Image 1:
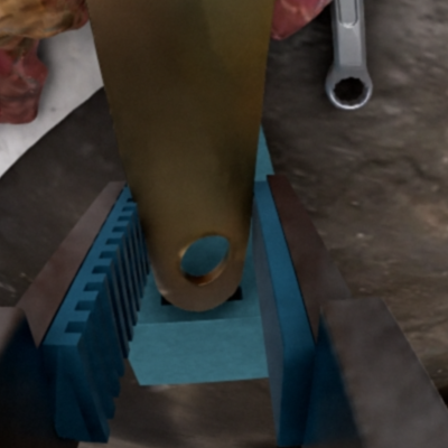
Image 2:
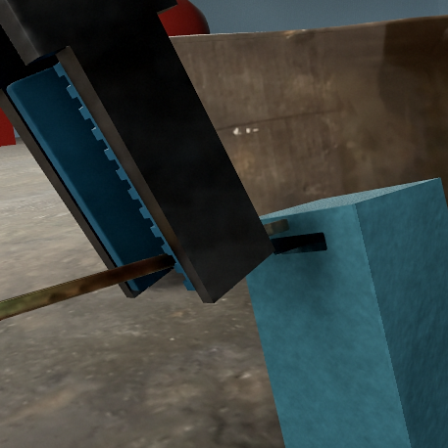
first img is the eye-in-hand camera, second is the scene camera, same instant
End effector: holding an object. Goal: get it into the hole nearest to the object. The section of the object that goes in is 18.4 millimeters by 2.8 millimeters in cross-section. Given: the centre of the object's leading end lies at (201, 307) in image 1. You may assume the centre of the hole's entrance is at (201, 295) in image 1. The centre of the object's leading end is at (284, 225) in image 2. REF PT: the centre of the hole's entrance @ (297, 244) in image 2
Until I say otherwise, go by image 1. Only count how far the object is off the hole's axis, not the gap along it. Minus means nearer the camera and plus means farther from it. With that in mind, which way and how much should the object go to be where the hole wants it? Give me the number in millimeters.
+5.3 mm
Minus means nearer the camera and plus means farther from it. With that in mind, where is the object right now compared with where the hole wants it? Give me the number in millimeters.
-5.3 mm
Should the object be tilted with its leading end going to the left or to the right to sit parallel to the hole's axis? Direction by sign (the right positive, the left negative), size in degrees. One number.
1
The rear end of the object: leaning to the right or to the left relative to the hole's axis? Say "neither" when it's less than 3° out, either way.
neither
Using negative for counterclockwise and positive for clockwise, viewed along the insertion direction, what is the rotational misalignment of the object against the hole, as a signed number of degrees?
-6°
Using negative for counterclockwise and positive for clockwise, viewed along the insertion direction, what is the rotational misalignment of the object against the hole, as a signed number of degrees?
-6°
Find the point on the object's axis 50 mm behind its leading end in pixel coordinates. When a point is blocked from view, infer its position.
(183, 117)
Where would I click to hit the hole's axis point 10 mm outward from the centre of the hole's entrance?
(198, 269)
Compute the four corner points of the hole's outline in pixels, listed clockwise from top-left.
(161, 291), (241, 285), (242, 299), (160, 305)
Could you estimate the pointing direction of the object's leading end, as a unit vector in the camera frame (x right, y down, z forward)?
[0.04, 0.71, 0.70]
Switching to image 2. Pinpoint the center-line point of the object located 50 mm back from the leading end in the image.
(65, 291)
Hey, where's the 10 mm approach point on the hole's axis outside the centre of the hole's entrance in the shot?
(265, 255)
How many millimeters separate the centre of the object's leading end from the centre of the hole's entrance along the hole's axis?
2.6 mm
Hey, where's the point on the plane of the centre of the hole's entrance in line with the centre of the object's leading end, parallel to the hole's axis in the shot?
(292, 222)
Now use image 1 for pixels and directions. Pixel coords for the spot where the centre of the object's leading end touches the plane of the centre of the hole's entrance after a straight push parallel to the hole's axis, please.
(202, 313)
